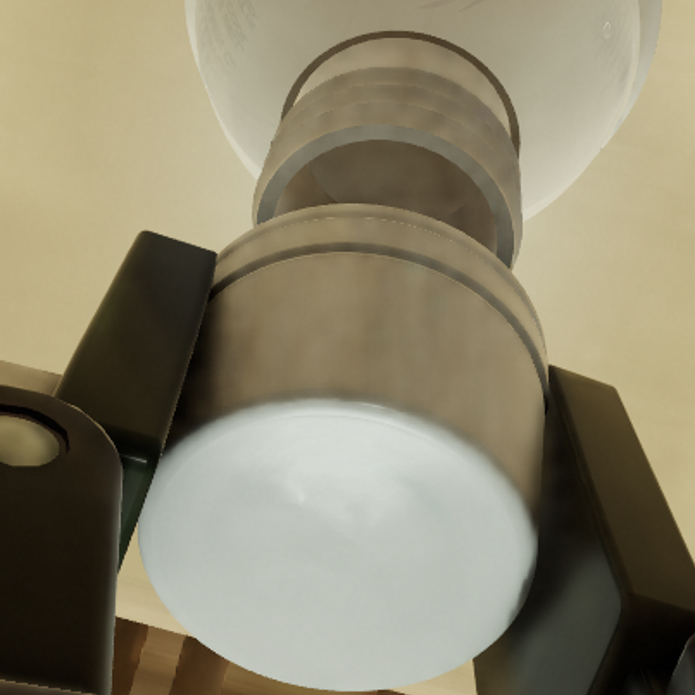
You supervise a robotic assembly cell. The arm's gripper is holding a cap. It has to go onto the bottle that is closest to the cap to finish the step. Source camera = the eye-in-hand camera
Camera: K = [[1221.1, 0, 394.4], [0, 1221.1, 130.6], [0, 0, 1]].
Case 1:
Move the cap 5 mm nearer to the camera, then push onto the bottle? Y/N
Yes. It's already straight, so go ahead.

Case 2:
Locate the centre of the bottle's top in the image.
(384, 240)

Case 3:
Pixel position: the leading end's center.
(361, 360)

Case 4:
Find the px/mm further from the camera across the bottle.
8.8

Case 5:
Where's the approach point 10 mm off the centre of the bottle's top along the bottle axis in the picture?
(374, 299)

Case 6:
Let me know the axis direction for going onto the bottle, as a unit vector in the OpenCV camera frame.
[0.07, -0.44, 0.89]

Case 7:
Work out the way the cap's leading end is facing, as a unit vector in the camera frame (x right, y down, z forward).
[0.06, -0.45, 0.89]

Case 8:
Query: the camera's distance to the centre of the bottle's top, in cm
11.8 cm

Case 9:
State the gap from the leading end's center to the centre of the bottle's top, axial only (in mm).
12

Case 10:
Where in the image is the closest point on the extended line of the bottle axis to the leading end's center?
(372, 314)

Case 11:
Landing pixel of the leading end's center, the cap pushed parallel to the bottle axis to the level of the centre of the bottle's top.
(374, 283)
